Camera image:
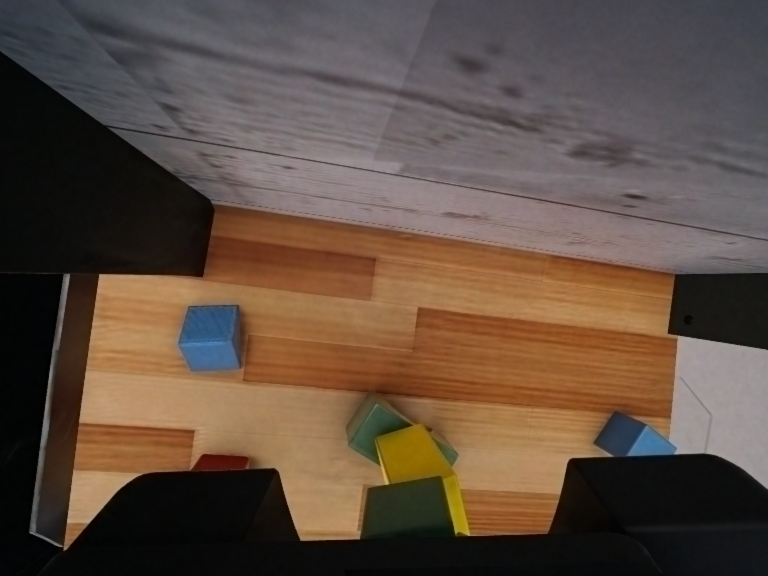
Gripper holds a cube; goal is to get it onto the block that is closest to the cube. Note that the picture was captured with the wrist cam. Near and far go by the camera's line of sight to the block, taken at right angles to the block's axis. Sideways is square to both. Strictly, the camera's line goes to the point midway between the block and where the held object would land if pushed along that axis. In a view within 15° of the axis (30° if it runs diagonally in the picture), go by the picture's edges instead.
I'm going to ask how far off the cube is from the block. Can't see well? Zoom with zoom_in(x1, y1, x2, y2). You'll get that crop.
zoom_in(290, 346, 520, 576)
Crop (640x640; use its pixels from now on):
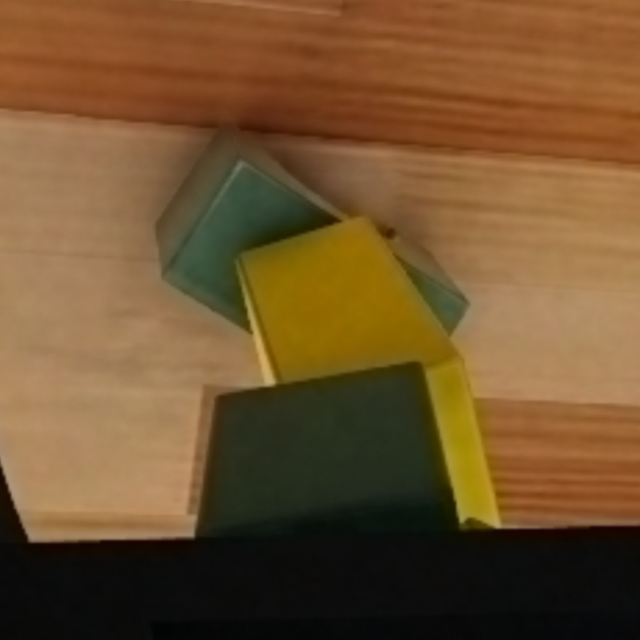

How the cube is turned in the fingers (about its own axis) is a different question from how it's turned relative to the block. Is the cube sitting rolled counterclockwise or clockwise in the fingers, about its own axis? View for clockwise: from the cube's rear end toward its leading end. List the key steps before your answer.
Across its leading end, its midline runs from (231, 494) to (442, 459)
Square in the fingers, that would run from (229, 480) to (443, 473)
So it's rolled about 8° counterclockwise
Answer: Counterclockwise

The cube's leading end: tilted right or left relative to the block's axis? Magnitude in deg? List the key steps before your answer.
Leading end at (336, 477)
10 mm back along its center line: (339, 525)
If it were straight, that would be at (353, 524)
The difference has a component of 13.3 px left
At about 7.98 px/mm, that's 13.3 / 7.98 = 1.7 mm
Its rear end leans asin(1.7 / 10) = 10° that way, so its leading end points right
Answer: Right, 10 degrees

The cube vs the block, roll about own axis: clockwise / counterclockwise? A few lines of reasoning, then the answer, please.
Across its leading end, its midline runs from (231, 494) to (442, 459)
Matched to the block, that would run from (232, 499) to (441, 454)
So it's rolled about 3° clockwise
Answer: Clockwise

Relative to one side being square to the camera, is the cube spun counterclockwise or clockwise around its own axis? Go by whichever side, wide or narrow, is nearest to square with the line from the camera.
Counterclockwise

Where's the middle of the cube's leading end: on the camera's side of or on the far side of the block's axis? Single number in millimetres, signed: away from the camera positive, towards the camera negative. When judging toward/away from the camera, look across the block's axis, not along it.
-13.5

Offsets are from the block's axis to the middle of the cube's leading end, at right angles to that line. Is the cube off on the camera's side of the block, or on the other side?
the camera's side

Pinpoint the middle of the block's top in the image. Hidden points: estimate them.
(397, 473)

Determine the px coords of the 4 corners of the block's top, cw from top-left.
(285, 414), (464, 356), (505, 530), (328, 592)

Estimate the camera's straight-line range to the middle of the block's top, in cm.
19.1 cm

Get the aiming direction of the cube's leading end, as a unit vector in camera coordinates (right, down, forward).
[0.03, -0.02, 1.00]

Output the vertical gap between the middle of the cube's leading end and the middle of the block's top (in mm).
14.4 mm

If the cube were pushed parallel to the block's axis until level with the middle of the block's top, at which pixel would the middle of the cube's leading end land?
(315, 418)
